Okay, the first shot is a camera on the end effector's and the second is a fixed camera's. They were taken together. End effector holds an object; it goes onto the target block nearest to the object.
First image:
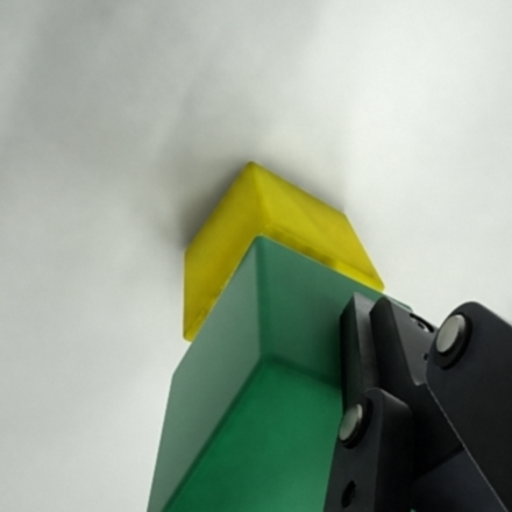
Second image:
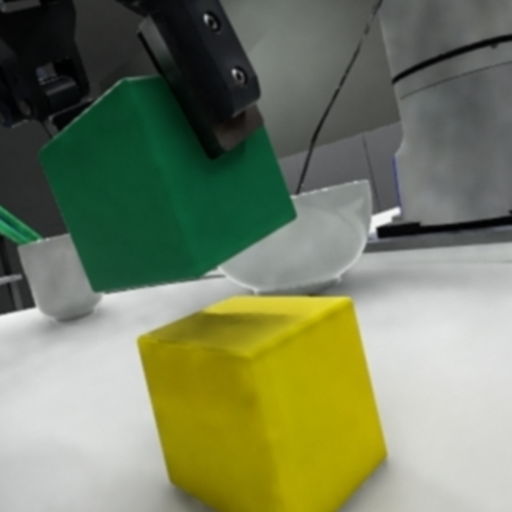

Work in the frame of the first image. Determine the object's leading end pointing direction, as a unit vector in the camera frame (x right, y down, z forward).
[-0.10, -0.32, 0.94]
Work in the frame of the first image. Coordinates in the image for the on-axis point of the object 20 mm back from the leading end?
(299, 391)
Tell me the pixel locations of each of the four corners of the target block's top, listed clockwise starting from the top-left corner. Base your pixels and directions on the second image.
(133, 337), (234, 295), (354, 295), (246, 355)
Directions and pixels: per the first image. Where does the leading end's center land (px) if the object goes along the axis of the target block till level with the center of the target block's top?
(280, 292)
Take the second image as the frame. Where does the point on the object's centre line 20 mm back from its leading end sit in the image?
(170, 199)
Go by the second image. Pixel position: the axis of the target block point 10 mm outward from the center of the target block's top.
(231, 286)
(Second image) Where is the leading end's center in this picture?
(193, 258)
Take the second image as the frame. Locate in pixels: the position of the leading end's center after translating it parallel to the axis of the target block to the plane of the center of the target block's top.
(208, 323)
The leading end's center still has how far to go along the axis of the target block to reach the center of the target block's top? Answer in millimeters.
21.3 mm
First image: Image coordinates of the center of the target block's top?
(286, 314)
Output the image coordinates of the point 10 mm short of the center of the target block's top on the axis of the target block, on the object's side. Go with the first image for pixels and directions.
(292, 336)
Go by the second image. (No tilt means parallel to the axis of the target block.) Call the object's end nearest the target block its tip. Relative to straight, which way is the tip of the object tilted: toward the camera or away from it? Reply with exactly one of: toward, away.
away
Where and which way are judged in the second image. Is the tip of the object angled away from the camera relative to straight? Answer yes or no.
yes
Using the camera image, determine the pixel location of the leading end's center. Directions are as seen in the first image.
(291, 340)
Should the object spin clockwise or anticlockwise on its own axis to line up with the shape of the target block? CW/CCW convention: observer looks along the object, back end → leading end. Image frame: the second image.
Clockwise
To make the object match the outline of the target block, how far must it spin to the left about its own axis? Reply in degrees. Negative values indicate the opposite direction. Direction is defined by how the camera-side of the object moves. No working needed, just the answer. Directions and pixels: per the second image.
+5
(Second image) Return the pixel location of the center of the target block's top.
(238, 317)
